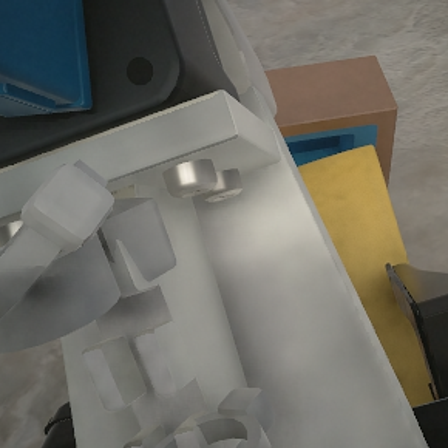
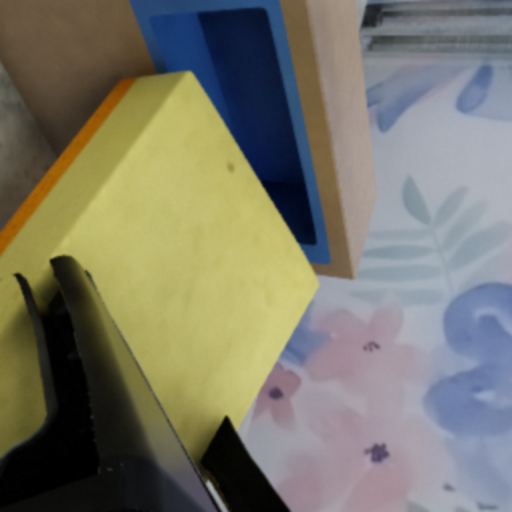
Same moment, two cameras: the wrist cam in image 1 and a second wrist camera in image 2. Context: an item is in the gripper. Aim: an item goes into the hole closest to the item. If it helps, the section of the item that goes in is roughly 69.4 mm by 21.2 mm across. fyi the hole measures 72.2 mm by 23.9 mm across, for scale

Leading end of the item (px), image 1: (280, 187)
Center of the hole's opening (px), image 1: (252, 174)
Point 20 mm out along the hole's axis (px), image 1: (260, 218)
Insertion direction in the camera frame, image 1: [-0.21, -0.81, 0.55]
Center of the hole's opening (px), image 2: (243, 143)
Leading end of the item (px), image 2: (230, 184)
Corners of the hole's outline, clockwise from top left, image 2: (145, 12), (266, 7), (319, 246), (228, 235)
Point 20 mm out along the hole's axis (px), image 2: (215, 215)
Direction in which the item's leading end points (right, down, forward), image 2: [0.54, -0.76, 0.36]
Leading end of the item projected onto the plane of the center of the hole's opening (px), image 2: (236, 168)
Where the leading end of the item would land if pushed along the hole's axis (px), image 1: (277, 178)

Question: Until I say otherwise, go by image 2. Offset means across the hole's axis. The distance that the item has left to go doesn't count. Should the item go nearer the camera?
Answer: Yes

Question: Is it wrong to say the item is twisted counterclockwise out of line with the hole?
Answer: No

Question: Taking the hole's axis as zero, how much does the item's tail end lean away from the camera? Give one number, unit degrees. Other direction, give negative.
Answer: 7

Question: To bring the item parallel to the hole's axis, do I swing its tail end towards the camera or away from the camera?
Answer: Towards

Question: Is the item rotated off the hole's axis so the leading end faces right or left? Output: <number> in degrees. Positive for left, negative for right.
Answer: -11

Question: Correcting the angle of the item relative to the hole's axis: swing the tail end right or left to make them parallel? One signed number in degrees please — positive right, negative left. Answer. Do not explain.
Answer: 11
